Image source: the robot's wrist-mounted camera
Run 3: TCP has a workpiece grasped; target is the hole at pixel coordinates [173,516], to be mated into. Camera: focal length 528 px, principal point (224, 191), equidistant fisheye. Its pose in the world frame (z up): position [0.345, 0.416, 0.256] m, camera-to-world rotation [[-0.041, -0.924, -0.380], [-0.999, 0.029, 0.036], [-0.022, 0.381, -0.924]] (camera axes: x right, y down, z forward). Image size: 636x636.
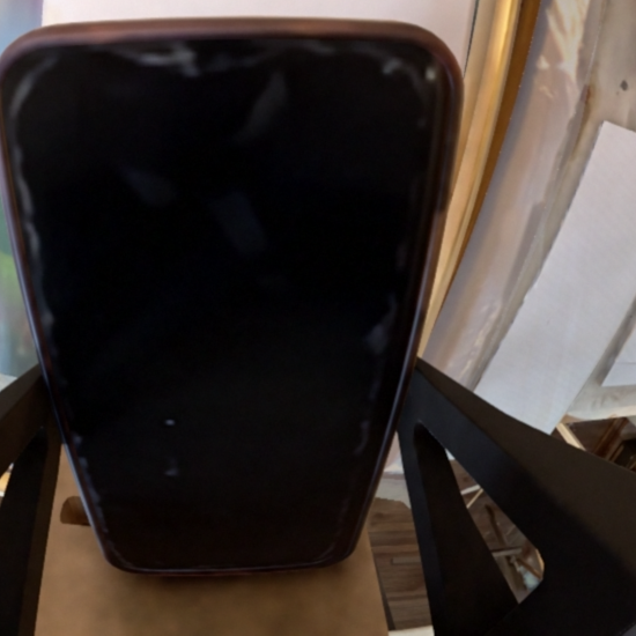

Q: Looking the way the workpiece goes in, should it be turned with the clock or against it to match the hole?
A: With it
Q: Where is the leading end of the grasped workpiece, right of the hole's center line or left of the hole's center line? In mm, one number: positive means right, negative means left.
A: 16.2
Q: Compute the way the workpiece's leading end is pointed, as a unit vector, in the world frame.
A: [-1.00, 0.03, -0.01]
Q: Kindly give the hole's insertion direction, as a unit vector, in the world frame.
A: [-1.00, 0.02, 0.00]
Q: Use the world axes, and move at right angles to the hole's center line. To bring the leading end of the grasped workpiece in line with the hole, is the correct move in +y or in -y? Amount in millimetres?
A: 19.2 mm +y
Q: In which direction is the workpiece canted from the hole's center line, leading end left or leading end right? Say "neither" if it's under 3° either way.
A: neither
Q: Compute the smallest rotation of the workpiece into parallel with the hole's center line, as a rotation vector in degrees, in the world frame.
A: [0, 1, 1]
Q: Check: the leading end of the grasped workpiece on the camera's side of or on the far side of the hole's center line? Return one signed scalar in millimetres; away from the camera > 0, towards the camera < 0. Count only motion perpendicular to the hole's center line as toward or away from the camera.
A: -21.9
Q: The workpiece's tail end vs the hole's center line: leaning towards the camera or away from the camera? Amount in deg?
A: 1° towards
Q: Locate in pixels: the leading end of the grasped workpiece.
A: (230, 565)
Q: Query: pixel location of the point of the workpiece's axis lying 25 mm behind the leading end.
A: (230, 527)
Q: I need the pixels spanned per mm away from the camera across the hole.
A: 2.4
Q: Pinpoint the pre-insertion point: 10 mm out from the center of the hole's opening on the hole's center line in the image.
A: (170, 500)
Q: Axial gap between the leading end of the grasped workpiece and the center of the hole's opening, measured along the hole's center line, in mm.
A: 0.8 mm
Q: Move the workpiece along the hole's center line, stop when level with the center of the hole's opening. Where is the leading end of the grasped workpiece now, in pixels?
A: (230, 566)
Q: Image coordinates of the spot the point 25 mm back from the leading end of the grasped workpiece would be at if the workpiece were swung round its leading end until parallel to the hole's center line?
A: (229, 526)
